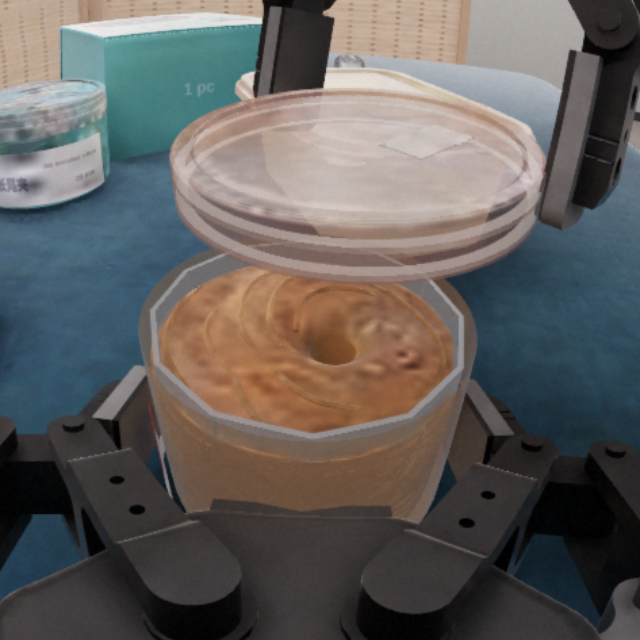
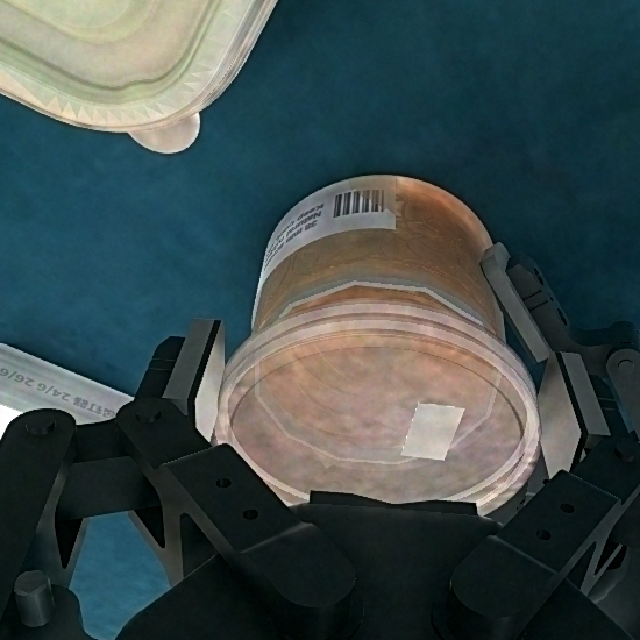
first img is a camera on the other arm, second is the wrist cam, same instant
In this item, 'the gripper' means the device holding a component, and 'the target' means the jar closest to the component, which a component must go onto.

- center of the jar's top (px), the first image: x=308, y=315
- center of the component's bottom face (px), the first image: x=358, y=179
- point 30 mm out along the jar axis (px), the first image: x=313, y=204
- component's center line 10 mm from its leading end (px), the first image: x=359, y=139
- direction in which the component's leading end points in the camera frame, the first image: [0.03, 0.87, 0.49]
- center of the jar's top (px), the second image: x=377, y=383
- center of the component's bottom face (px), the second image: x=378, y=419
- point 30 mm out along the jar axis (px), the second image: x=375, y=454
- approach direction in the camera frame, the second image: [-0.01, -0.71, 0.70]
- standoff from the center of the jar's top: 31 mm
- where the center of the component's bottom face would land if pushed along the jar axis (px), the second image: x=380, y=344
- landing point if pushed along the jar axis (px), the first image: x=348, y=289

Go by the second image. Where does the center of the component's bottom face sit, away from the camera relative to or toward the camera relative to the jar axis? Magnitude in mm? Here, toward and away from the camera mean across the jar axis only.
toward, 16 mm

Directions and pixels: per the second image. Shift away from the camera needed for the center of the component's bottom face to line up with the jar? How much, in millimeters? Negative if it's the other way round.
+16

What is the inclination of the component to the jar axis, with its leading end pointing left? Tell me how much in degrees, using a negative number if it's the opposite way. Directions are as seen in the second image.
-0.5

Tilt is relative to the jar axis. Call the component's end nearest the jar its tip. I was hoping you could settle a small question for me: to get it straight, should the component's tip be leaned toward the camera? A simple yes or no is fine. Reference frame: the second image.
No

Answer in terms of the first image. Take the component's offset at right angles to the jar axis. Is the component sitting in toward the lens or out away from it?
out

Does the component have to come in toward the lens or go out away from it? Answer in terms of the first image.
in
